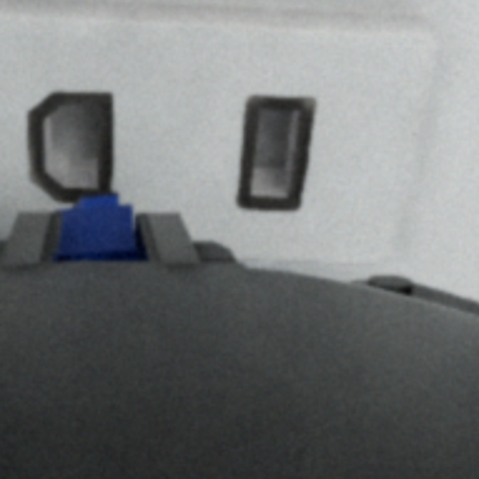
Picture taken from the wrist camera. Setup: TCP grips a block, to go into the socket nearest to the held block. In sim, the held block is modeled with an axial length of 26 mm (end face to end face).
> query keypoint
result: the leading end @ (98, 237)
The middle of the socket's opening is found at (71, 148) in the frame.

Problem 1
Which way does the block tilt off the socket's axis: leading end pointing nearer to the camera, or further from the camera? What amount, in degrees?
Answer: Further, 11 degrees
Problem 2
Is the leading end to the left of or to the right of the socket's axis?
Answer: Right
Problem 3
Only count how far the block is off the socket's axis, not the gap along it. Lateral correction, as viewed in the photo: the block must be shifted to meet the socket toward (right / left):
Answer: Left
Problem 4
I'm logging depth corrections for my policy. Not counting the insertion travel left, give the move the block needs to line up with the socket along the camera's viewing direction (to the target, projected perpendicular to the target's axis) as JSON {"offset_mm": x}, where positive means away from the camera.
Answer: {"offset_mm": -3.6}
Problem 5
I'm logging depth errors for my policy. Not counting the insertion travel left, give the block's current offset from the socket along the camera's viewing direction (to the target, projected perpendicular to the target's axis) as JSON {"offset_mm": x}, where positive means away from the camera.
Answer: {"offset_mm": 3.6}
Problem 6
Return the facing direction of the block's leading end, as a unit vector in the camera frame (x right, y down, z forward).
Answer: [-0.06, -0.43, 0.90]
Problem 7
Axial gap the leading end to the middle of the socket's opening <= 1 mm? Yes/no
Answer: No
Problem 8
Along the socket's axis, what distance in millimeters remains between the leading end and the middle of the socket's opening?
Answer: 21.0 mm
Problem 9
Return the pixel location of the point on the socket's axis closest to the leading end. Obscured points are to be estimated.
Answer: (59, 215)
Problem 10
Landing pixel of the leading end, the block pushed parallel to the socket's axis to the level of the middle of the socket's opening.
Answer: (106, 170)
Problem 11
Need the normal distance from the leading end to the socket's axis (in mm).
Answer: 7.8 mm
